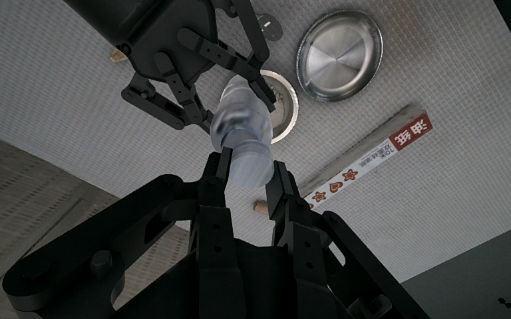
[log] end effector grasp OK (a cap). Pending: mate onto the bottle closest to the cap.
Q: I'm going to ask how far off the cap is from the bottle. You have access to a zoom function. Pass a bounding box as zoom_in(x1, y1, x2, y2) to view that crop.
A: zoom_in(200, 120, 300, 220)
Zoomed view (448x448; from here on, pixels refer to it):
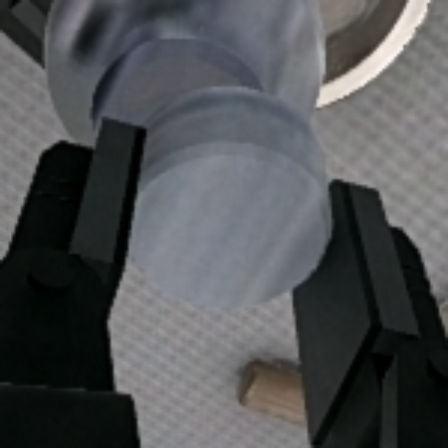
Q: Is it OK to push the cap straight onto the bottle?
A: No. Tilt the cap's rear end 4° toward the viewer, pivoting on its leading end. Move the cap 8.4 mm to the left. Then guide it straight on.
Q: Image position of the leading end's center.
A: (227, 169)
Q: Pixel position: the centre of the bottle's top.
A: (176, 159)
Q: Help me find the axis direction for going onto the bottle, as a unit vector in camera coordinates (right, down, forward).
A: [-0.01, -0.53, 0.85]
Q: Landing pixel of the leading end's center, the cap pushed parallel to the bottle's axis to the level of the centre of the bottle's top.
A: (227, 158)
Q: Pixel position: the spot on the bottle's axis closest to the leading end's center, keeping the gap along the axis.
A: (175, 170)
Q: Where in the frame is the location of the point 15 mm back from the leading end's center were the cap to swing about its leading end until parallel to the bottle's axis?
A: (227, 223)
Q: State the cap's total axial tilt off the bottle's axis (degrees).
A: 4°
